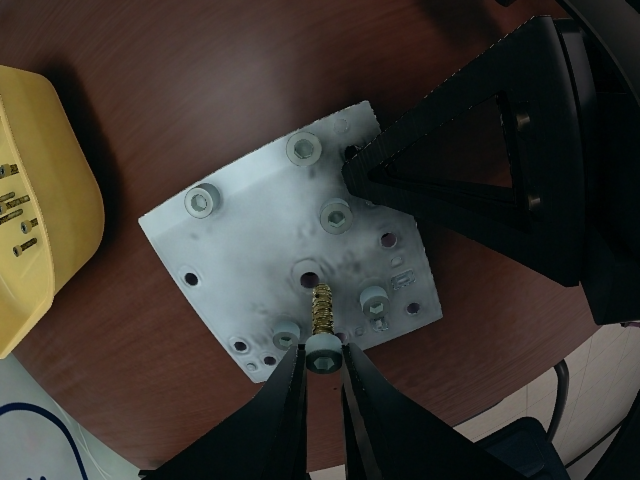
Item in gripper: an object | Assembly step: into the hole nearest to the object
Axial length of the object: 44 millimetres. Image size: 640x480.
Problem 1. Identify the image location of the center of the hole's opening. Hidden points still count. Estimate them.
[309, 280]
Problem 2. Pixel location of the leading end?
[322, 288]
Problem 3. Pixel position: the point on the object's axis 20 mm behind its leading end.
[323, 317]
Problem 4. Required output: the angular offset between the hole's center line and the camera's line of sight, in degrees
29.4°
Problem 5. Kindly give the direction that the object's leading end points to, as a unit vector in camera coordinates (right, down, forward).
[-0.01, -0.40, 0.92]
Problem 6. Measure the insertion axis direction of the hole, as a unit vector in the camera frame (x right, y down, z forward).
[-0.02, -0.36, 0.93]
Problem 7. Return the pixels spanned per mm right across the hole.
2.3
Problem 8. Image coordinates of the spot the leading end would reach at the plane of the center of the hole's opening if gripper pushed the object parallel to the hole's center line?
[322, 286]
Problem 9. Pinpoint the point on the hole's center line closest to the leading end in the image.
[309, 282]
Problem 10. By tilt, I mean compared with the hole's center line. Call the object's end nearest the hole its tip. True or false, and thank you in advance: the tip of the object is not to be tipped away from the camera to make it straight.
False
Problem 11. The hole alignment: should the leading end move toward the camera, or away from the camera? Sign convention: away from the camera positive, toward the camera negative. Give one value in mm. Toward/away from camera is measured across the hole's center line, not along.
-3
